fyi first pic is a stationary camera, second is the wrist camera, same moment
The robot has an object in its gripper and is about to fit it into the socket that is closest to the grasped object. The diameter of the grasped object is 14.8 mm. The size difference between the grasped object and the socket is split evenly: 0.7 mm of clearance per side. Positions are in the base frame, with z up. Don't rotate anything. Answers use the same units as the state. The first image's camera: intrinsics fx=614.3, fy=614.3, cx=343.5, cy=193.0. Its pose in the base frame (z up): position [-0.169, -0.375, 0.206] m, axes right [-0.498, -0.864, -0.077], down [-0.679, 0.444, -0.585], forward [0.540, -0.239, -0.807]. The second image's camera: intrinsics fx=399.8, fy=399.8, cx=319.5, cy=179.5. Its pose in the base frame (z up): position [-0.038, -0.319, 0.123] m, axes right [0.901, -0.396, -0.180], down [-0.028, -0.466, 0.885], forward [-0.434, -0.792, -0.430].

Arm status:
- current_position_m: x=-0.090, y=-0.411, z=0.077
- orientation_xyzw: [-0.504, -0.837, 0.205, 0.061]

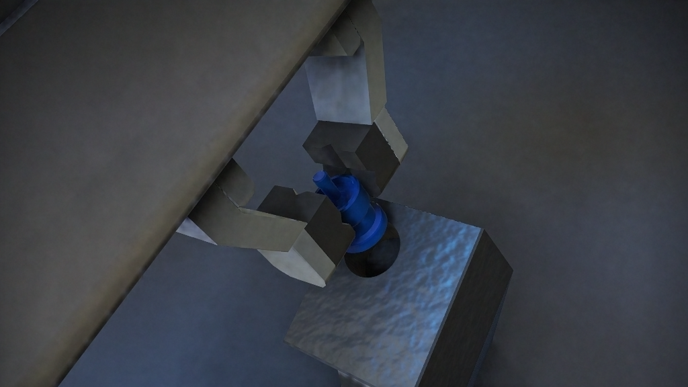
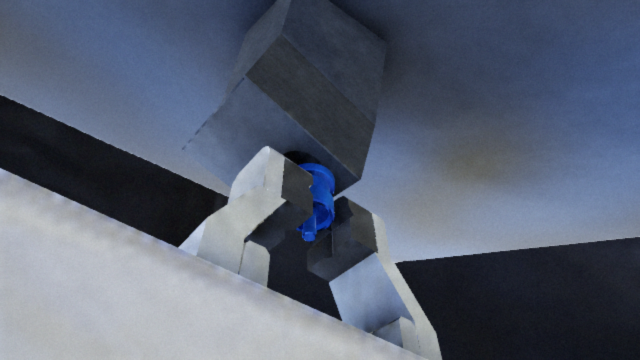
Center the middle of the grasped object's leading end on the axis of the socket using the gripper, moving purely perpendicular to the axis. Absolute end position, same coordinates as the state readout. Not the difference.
x=-0.094, y=-0.410, z=0.077
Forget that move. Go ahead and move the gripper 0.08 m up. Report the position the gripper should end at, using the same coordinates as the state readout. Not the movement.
x=-0.090, y=-0.411, z=0.157
